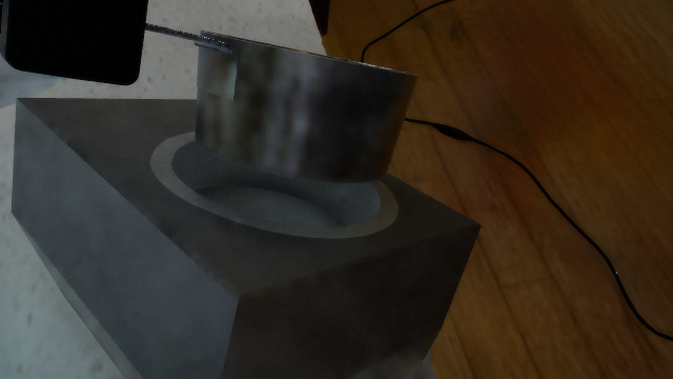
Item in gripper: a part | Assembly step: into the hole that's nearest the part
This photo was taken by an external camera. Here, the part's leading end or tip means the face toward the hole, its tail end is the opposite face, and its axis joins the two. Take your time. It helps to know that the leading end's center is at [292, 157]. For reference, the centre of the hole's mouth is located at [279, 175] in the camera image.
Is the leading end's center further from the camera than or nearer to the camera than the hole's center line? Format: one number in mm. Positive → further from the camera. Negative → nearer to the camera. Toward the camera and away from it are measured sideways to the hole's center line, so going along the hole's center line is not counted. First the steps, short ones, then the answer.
Leading end at [292, 157], hole at [279, 175]
Gap along the axis ≈ 5.0 mm
Pushed straight in, it lands at [287, 174]
Its miss has a component of 3.8 px further from the camera
Scale that way ≈ 1.36 px/mm
Offset = 3.8 / 1.36 = 2.8 mm
Answer: 2.8
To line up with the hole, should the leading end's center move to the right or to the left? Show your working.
Leading end at [292, 157], hole at [279, 175]
Gap along the axis ≈ 5.0 mm
Pushed straight in, it lands at [287, 174]
Its miss has a component of 8.2 px to the right
Scale that way ≈ 3.75 px/mm
Offset = 8.2 / 3.75 = 2.2 mm
Answer: Left
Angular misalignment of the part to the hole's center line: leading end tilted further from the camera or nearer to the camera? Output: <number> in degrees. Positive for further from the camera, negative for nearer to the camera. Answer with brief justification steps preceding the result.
If it were straight, the part would be seen about 71° from end-on
It's seen about 79° from end-on
Its tail end leans 79 - 71 = 8° further from the camera, so its leading end points nearer to the camera
Answer: -8
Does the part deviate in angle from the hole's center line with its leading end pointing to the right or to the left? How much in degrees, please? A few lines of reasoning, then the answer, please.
Leading end at [292, 157]
20 mm back along its center line: [305, 82]
If it were straight, that would be at [309, 84]
The difference has a component of 4.0 px to the left
At about 3.92 px/mm, that's 4.0 / 3.92 = 1.0 mm
Its tail end leans asin(1.0 / 20) = 3° that way, so its leading end points to the right
Answer: 3 deg right
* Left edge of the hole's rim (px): [174, 151]
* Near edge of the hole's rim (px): [267, 220]
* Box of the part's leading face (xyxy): [194, 134, 385, 185]
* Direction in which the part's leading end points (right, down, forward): [-0.20, 0.95, 0.23]
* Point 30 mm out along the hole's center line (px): [304, 65]
